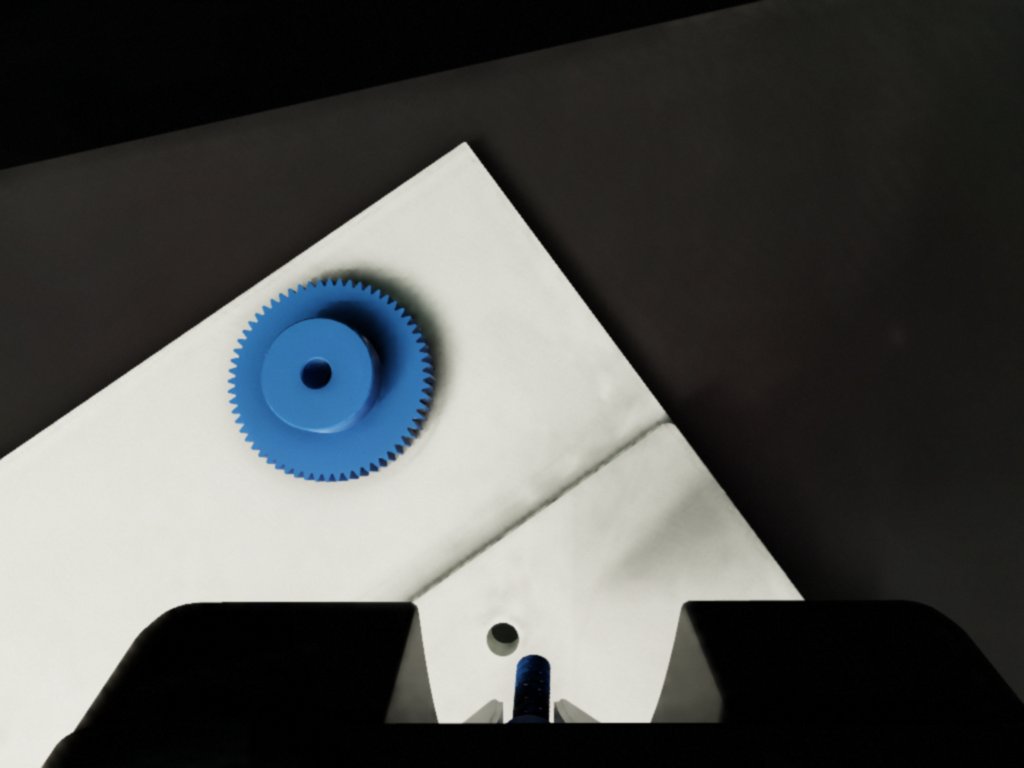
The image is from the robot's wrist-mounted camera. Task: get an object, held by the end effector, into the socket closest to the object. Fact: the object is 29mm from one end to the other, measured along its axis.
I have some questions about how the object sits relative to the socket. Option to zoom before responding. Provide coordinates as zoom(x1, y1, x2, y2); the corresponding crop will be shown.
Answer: zoom(460, 580, 600, 720)
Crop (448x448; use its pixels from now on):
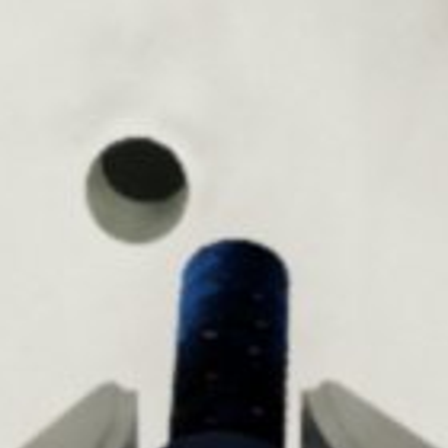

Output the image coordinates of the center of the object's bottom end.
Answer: (235, 277)

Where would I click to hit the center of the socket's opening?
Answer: (137, 189)

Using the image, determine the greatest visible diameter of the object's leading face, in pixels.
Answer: 109

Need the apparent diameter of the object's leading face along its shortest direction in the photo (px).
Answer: 85

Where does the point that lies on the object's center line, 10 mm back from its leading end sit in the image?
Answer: (230, 380)

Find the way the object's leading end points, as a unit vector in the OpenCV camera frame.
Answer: [0.07, -0.35, 0.93]

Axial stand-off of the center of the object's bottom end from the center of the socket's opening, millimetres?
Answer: Hard to tell from nearly end-on: about 18 to 40 mm. A side view would settle it.

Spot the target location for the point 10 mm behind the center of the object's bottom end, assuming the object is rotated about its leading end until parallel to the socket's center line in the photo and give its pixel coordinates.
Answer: (232, 316)

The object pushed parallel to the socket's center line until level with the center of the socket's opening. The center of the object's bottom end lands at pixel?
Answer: (241, 192)

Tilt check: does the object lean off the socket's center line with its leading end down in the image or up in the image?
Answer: up

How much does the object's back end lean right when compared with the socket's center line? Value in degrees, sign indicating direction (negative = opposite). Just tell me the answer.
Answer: -1.3
